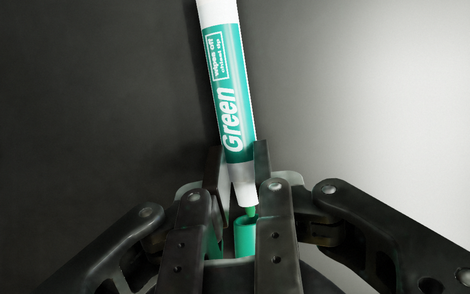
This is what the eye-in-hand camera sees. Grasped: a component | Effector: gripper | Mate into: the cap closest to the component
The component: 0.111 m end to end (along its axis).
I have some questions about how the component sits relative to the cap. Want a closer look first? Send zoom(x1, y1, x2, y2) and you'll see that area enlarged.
zoom(180, 130, 280, 230)
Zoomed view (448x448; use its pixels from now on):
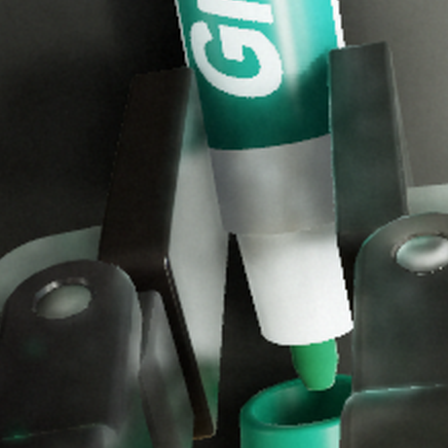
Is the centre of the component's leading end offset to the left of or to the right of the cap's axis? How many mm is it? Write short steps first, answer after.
Leading end at (319, 386), cap at (307, 401)
Gap along the axis ≈ 2.3 mm
Pushed straight in, it lands at (322, 404)
Its miss has a component of 14.5 px to the right
Scale that way ≈ 8.6 px/mm
Offset = 14.5 / 8.6 = 1.7 mm
Final answer: 1.7 mm right
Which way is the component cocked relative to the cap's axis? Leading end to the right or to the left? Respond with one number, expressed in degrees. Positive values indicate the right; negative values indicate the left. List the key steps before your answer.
Leading end at (319, 386)
30 mm back along its center line: (278, 135)
If it were straight, that would be at (278, 136)
The difference has a component of 0.3 px to the right
At about 8.91 px/mm, that's 0.3 / 8.91 = 0.0 mm
Its back end leans asin(0.0 / 30) = 0° that way
Final answer: 0
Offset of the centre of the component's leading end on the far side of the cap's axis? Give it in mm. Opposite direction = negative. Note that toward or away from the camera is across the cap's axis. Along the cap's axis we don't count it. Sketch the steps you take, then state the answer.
Leading end at (319, 386), cap at (307, 401)
Gap along the axis ≈ 2.3 mm
Pushed straight in, it lands at (322, 404)
Its miss has a component of 5.8 px nearer to the camera
Scale that way ≈ 3.31 px/mm
Offset = 5.8 / 3.31 = 1.8 mm
Final answer: -1.8
